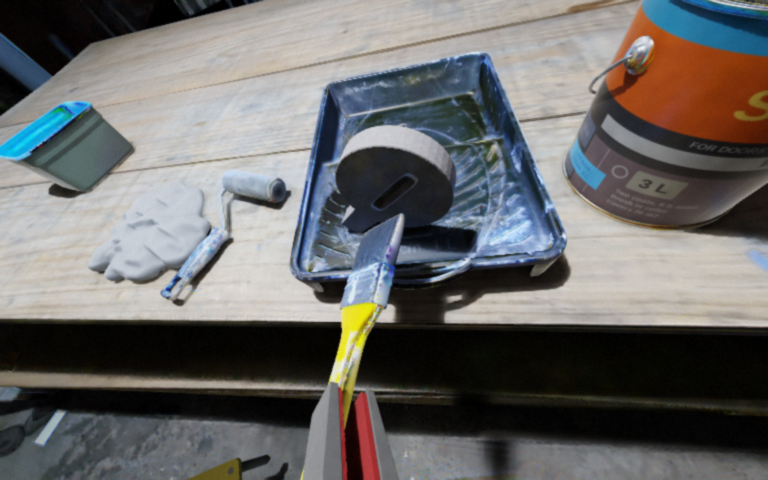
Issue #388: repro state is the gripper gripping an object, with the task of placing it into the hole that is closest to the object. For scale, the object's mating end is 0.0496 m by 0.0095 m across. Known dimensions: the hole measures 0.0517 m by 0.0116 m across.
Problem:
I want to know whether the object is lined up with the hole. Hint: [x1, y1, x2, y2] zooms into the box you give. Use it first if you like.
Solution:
[170, 140, 510, 480]
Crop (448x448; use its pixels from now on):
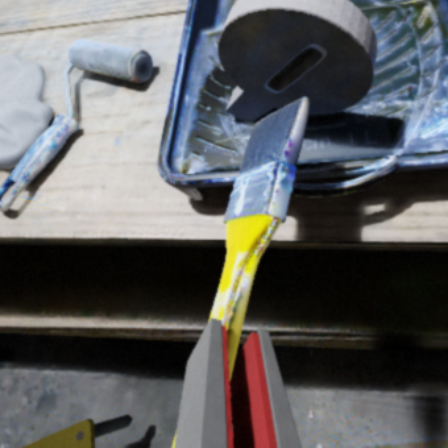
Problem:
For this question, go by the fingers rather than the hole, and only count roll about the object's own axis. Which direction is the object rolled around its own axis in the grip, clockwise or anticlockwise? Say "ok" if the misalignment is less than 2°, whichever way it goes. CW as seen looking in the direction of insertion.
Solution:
clockwise
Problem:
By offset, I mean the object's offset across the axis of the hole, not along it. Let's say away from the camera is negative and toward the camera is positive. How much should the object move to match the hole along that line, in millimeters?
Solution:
+8.6 mm
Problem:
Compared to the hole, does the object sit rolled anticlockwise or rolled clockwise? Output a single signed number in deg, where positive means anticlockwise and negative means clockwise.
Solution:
-7
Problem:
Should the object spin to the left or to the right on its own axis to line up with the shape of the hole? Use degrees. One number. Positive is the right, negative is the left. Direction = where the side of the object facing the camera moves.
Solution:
-7
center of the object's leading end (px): (280, 111)
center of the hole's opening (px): (292, 71)
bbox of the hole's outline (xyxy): [267, 47, 322, 90]
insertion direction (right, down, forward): [0.24, -0.85, 0.47]
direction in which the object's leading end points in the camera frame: [0.21, -0.85, 0.49]
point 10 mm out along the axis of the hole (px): (288, 84)
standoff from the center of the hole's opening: 24.1 mm
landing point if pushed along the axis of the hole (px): (289, 79)
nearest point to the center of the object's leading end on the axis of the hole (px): (283, 104)
